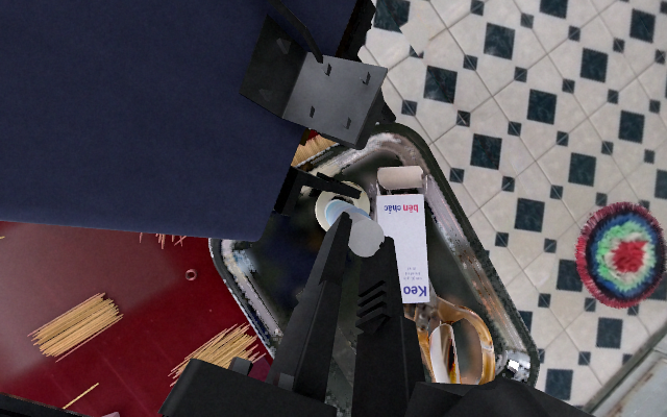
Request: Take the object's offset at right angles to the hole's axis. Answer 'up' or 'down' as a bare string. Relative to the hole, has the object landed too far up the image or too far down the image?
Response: down
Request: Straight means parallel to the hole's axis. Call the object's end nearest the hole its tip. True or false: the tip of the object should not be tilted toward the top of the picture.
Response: True
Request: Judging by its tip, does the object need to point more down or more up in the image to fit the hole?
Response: down
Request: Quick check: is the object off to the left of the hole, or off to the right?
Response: It's off to the left.
